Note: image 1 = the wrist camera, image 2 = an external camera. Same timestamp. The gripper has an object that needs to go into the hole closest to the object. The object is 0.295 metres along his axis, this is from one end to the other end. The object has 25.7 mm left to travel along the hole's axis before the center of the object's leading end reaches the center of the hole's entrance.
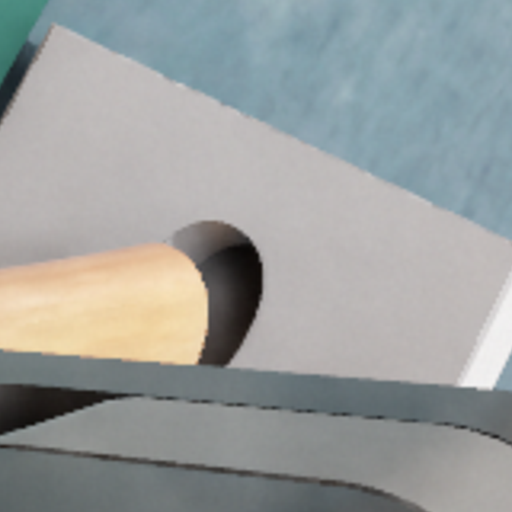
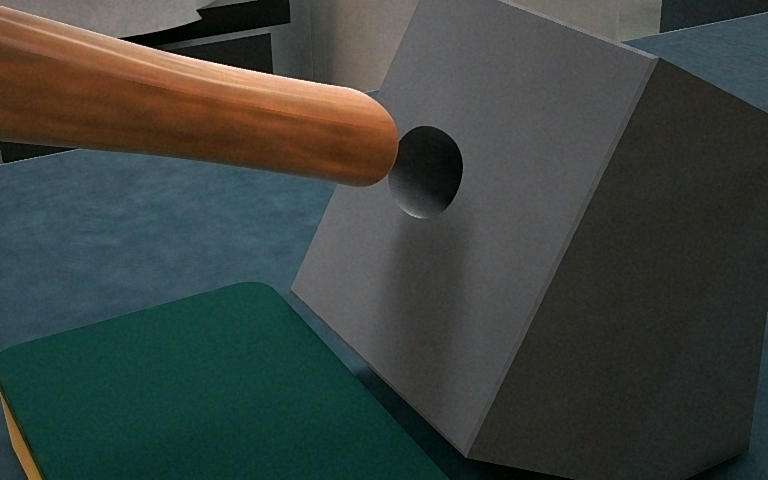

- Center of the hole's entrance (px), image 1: (191,305)
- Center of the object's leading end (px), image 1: (145,332)
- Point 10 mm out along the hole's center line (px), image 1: (176,298)
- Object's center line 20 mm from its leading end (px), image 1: (80,348)
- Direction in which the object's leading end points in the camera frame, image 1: [0.51, 0.04, 0.86]
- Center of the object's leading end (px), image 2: (355,137)
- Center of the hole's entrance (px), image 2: (423,171)
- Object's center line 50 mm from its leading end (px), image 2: (179,107)
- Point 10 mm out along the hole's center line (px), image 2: (391,159)
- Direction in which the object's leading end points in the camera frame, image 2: [0.64, 0.05, 0.76]
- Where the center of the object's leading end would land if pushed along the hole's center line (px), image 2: (442,170)
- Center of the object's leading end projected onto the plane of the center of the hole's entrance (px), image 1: (186,347)

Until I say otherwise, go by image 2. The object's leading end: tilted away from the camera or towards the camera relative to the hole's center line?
Away

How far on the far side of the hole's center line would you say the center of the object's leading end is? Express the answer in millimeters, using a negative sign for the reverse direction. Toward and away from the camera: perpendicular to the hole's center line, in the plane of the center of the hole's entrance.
-6.7

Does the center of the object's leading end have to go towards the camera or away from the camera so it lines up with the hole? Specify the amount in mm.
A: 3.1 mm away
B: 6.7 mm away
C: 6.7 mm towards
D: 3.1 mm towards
B

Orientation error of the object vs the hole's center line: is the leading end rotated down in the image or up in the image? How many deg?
Up, 7°

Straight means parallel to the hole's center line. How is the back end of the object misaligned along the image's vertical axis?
Tilted down

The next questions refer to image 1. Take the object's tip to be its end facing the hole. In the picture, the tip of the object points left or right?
right

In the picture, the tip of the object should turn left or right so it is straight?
left

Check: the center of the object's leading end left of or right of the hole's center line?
Left

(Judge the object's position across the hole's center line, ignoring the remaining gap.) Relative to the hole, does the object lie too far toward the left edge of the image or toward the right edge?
It lies too far toward the left edge.

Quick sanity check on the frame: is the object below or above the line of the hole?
Below

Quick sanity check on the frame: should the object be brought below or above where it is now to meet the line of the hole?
Above
